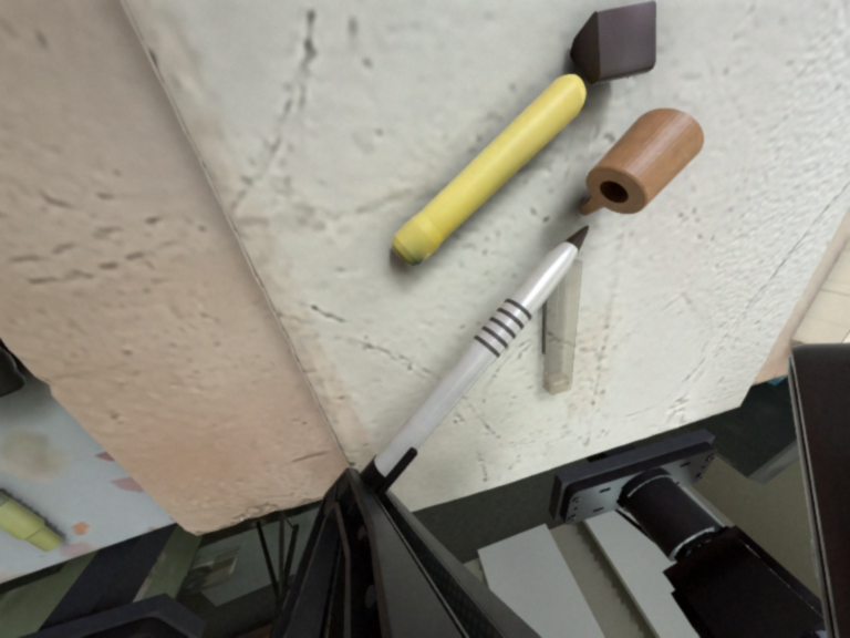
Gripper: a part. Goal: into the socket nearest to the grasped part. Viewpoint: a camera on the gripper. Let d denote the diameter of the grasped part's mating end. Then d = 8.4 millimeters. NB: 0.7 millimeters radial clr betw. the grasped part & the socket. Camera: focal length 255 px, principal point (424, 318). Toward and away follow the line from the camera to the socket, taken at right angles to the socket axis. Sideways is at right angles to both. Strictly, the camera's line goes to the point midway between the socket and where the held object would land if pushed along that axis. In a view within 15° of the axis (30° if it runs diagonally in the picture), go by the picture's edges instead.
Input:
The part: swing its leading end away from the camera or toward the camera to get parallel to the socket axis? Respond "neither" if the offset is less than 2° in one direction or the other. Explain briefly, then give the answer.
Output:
If it were straight, the part would be seen about 67° from end-on
It's seen about 56° from end-on
Its rear end leans 67 - 56 = 11° toward the camera, so its leading end points away from the camera
So: toward
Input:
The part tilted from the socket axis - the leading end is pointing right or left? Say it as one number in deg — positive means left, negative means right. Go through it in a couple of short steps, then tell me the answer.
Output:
Leading end at (588, 226)
50 mm back along its center line: (492, 339)
If it were straight, that would be at (485, 333)
The difference has a component of 8.6 px right
At about 2.88 px/mm, that's 8.6 / 2.88 = 3.0 mm
Its rear end leans asin(3.0 / 50) = 3° that way, so its leading end points left
So: +3
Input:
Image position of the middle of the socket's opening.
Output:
(613, 192)
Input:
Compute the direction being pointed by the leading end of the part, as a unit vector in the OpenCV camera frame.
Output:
[0.65, -0.76, 0.00]
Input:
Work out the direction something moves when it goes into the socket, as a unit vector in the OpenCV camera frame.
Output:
[0.65, -0.74, -0.20]
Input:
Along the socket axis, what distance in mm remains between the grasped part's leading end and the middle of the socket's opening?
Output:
12.4 mm
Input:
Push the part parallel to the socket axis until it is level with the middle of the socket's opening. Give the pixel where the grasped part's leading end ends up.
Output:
(617, 195)
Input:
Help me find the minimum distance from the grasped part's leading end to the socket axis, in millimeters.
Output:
1.6 mm
